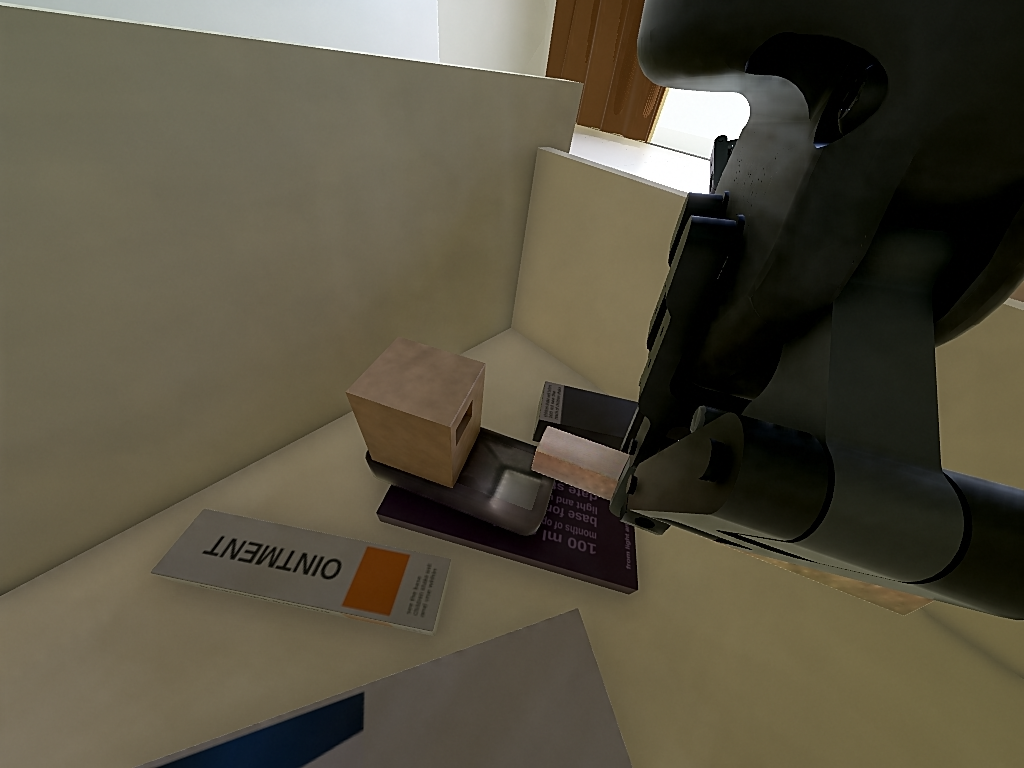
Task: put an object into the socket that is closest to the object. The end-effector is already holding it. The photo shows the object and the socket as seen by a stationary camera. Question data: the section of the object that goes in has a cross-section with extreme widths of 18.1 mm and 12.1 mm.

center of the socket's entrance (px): [464, 422]
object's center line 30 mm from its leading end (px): [606, 472]
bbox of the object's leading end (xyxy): [530, 425, 547, 470]
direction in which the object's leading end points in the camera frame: [-0.92, -0.31, 0.23]
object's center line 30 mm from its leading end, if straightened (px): [605, 469]
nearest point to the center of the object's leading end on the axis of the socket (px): [539, 447]
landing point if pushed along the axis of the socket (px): [464, 422]
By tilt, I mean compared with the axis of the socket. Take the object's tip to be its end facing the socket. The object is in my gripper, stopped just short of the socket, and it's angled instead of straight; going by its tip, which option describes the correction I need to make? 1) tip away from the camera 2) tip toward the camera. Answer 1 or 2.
2
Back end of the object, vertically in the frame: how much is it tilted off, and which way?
2°, down
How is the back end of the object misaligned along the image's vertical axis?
Tilted down
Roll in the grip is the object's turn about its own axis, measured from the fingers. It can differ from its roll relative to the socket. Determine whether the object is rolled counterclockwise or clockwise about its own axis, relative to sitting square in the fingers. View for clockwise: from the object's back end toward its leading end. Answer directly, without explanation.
clockwise
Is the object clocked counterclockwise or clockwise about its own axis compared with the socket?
clockwise
